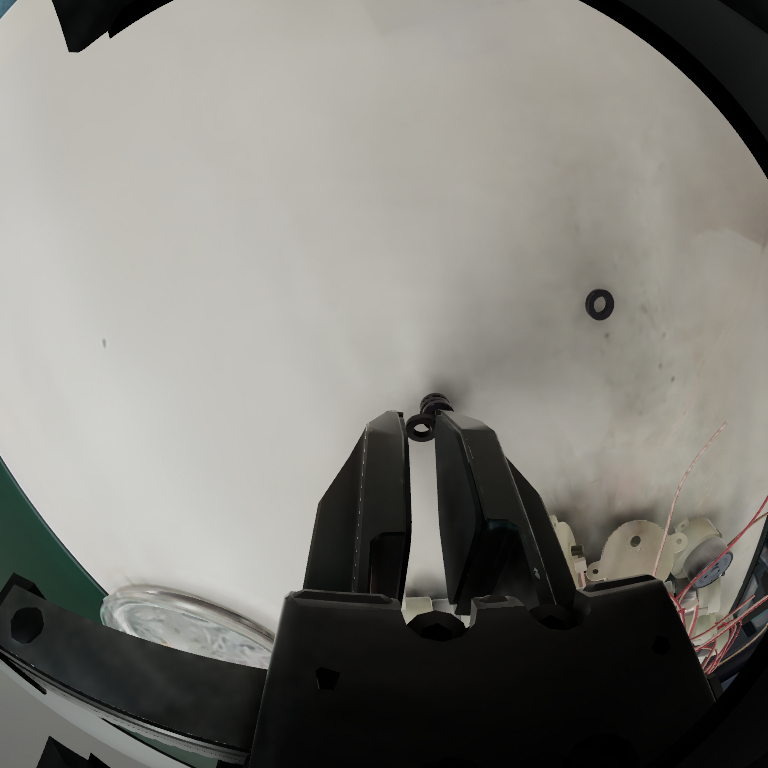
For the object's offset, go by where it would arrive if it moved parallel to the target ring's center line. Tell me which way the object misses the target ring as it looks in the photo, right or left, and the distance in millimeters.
Left, 5 millimeters
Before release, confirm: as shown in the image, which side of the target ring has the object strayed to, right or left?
Left
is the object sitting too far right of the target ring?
no
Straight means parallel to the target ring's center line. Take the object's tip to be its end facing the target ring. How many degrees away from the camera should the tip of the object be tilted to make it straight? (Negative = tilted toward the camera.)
15°
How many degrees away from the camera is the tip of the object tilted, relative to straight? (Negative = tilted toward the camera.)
-15°
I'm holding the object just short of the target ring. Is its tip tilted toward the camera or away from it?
Toward the camera.
